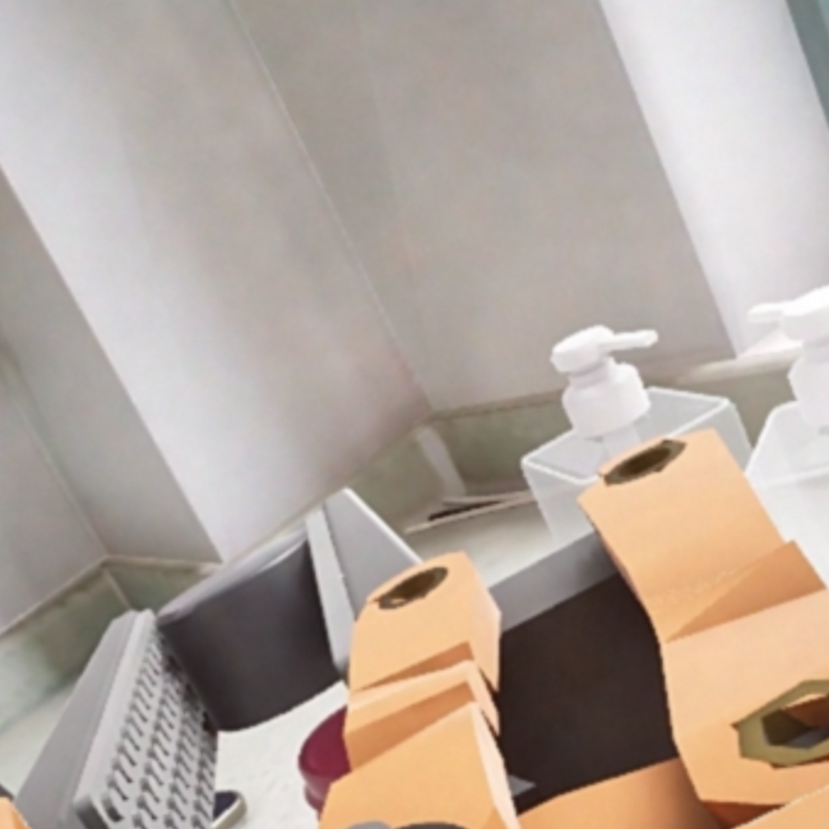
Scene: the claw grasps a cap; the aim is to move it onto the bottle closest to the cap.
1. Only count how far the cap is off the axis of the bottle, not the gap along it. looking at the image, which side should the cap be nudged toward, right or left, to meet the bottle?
right
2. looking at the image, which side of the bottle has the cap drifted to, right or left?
left
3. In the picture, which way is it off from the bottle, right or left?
left
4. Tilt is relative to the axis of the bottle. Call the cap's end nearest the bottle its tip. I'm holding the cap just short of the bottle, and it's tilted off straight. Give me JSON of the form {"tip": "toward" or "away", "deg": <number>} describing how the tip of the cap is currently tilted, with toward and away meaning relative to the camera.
{"tip": "toward", "deg": 11}
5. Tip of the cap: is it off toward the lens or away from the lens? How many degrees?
Toward the lens, 11°
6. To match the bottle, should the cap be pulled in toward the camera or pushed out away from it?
Pulled in
